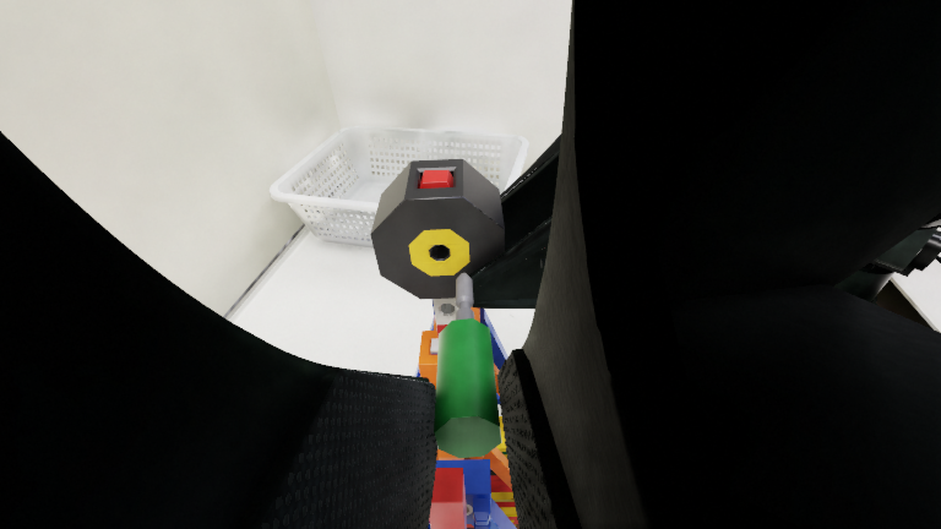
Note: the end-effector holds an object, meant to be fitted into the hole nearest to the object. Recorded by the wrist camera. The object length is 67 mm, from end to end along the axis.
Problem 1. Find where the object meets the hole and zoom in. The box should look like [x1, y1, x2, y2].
[390, 210, 520, 340]
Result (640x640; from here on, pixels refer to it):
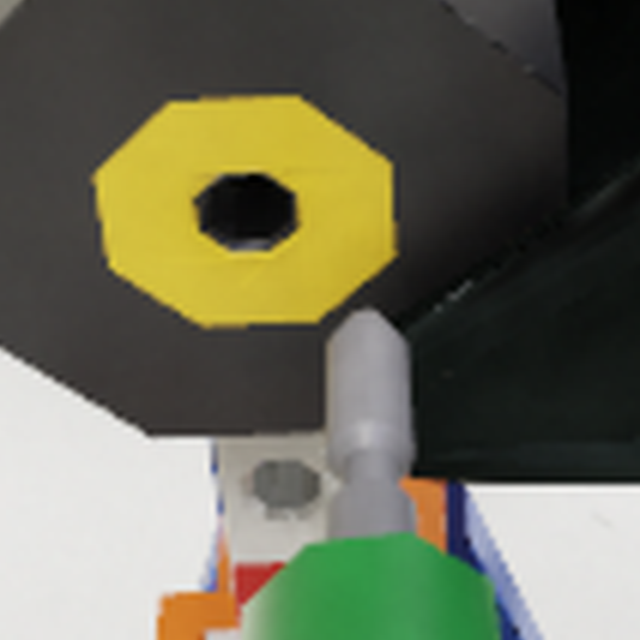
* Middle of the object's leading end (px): [365, 324]
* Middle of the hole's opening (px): [247, 215]
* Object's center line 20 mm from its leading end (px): [370, 492]
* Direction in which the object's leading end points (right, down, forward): [-0.03, -0.53, 0.85]
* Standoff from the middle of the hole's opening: 7.7 mm
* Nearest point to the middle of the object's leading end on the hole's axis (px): [244, 282]
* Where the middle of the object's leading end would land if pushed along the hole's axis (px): [364, 257]

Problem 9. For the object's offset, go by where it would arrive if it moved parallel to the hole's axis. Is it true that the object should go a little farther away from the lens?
No

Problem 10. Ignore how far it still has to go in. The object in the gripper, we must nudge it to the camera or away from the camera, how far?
To the camera, 4.1 mm.

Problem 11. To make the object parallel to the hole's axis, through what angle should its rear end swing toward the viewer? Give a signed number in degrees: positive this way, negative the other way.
-9

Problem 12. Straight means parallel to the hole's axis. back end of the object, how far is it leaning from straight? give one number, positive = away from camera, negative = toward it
-9°

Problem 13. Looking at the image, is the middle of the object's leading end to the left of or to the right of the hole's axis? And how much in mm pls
9.0 mm right
